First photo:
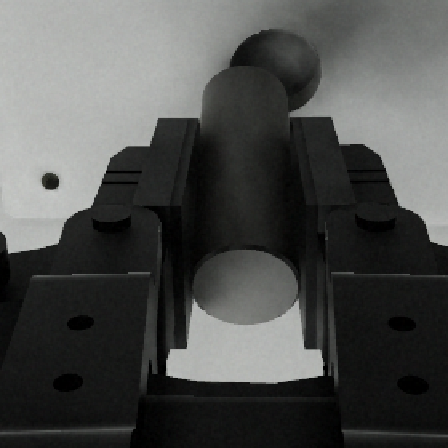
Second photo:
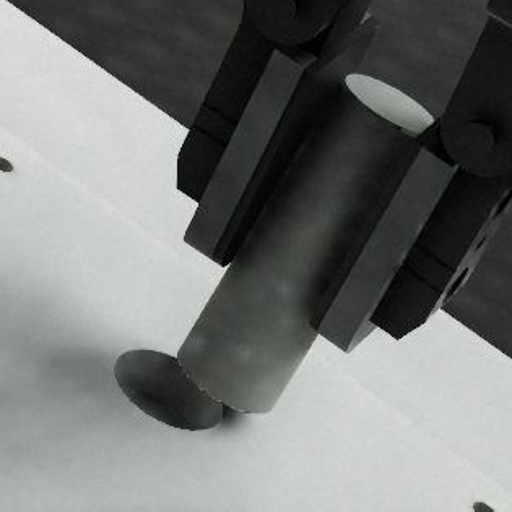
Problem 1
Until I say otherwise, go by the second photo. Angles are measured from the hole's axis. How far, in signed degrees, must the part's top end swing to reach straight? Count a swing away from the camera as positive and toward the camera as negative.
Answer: -10°

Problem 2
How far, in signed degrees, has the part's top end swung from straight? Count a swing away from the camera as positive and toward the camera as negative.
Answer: +10°

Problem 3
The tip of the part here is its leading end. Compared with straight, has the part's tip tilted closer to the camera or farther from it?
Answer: Closer to the camera.

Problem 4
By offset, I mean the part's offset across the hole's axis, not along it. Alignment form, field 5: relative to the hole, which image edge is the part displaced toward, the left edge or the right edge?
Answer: Right edge

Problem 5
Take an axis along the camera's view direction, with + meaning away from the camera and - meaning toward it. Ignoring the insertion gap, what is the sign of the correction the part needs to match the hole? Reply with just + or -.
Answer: -
